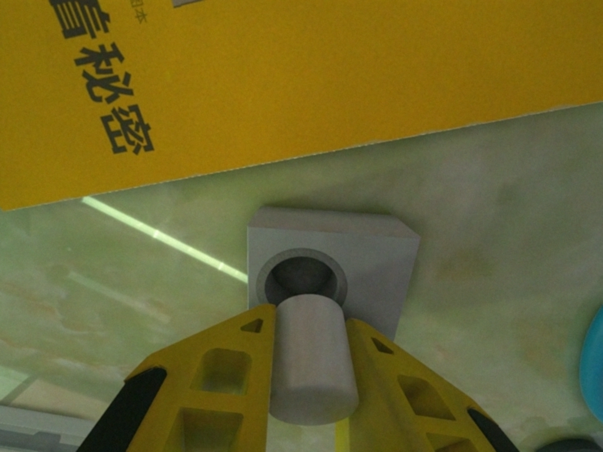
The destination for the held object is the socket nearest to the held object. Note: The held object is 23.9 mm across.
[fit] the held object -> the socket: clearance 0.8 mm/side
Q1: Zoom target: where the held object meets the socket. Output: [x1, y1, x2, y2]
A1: [210, 200, 450, 440]
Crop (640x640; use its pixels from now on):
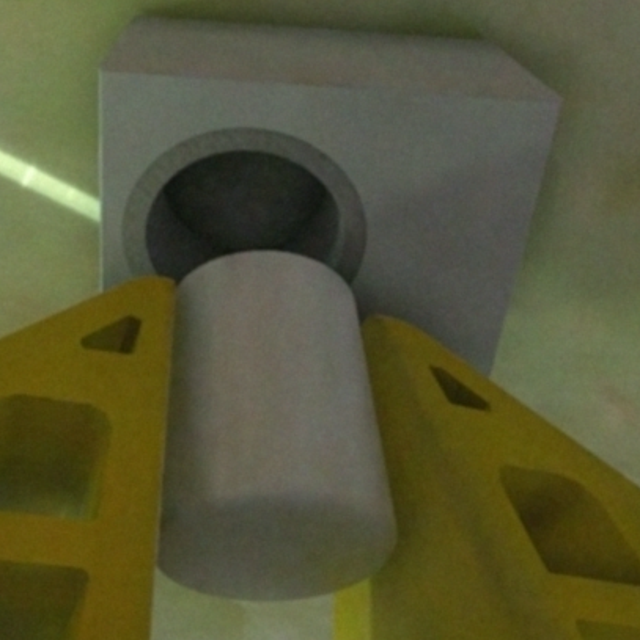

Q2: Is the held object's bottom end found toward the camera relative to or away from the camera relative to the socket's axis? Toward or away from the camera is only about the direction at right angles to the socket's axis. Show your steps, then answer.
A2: Leading end at [261, 315], socket at [244, 238]
Gap along the axis ≈ 3.1 mm
Pushed straight in, it lands at [261, 298]
Its miss has a component of 59.8 px away from the camera
Scale that way ≈ 6.36 px/mm
Offset = 59.8 / 6.36 = 9.4 mm
Answer: away

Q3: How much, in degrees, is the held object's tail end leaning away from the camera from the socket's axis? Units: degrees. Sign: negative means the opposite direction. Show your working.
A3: If it were straight, the held object would be seen about 41° from end-on
It's seen about 54° from end-on
Its tail end leans 54 - 41 = 13° away from the camera, so its leading end points toward the camera
Answer: 13
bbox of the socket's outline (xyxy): [144, 149, 343, 319]
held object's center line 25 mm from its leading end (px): [270, 543]
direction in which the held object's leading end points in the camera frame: [-0.01, -0.53, 0.85]
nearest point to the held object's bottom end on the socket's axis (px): [244, 253]
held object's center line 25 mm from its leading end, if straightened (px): [267, 508]
